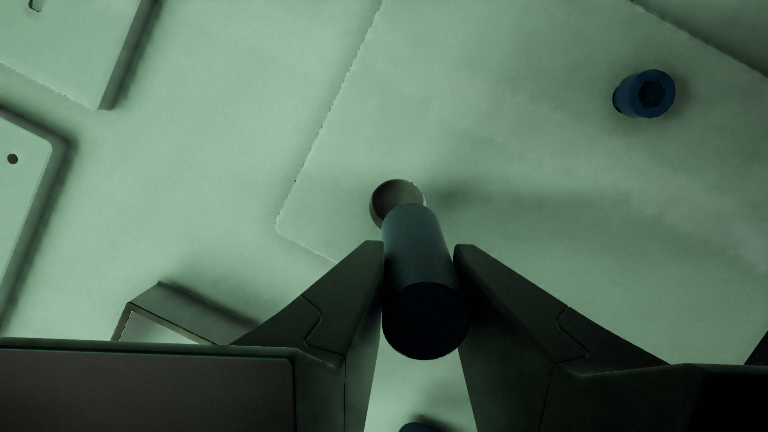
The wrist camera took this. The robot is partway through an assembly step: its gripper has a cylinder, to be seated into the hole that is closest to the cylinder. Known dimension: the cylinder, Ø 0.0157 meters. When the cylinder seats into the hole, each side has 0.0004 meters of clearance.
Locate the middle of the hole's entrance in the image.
[397, 207]

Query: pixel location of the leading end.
[410, 230]

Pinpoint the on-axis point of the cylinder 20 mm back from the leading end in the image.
[415, 259]

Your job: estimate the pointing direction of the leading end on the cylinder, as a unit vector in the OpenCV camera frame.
[-0.01, -0.31, 0.95]

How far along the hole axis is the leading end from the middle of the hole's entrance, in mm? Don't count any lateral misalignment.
Can't tell exactly from nearly end-on: probably 6 to 22 mm. A side view would settle it.

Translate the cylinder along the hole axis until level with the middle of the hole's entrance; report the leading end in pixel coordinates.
[409, 218]

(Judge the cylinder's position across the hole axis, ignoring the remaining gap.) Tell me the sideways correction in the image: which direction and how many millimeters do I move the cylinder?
Left, 3.6 mm

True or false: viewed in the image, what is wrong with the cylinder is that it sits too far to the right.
True

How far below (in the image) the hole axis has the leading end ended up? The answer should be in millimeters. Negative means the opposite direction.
3.5

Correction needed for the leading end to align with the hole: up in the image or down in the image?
up

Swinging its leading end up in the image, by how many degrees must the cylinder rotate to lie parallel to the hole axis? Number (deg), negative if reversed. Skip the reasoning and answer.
-8

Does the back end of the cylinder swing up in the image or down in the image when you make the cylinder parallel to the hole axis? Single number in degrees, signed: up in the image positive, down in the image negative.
8

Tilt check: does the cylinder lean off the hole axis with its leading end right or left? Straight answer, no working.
left
